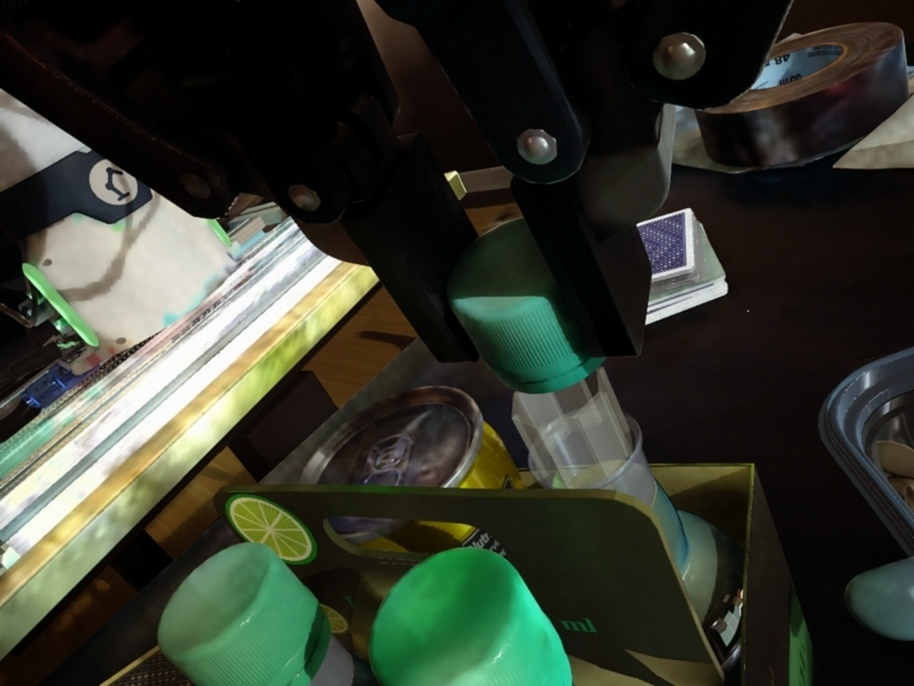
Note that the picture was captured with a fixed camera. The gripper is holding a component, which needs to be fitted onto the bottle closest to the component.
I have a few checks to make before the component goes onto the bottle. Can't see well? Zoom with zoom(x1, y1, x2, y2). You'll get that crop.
zoom(360, 230, 710, 580)
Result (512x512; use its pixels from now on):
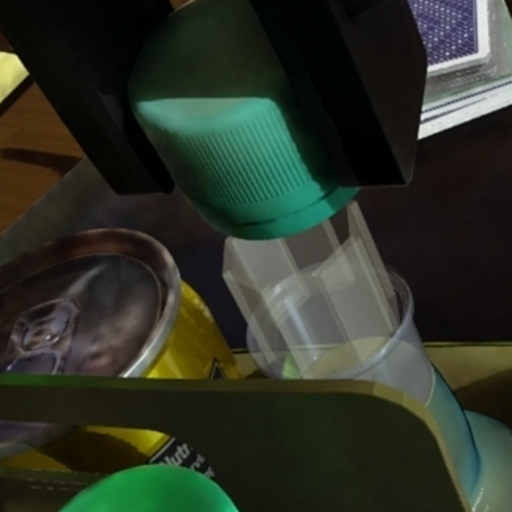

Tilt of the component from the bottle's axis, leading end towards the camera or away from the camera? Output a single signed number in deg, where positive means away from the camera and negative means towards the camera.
12.8

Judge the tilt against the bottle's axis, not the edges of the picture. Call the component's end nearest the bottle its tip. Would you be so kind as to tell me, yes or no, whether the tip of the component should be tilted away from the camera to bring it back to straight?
No

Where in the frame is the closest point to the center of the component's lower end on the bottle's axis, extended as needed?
[257, 170]

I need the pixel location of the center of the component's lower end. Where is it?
[281, 163]

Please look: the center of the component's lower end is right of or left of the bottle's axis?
Right

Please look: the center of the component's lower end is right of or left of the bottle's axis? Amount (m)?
0.003 m right

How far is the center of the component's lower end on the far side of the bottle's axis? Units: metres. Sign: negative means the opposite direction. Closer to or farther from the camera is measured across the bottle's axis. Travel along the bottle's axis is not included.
-0.001

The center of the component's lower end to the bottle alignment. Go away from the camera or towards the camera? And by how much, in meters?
0.001 m away

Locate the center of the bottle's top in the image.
[289, 238]

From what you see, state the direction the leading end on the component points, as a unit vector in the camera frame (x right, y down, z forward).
[0.43, 0.64, 0.64]

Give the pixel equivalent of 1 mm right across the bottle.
7.4

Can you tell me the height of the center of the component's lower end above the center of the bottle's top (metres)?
0.012

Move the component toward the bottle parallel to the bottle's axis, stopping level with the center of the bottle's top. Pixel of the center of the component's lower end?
[313, 231]

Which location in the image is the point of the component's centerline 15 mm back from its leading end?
[238, 83]
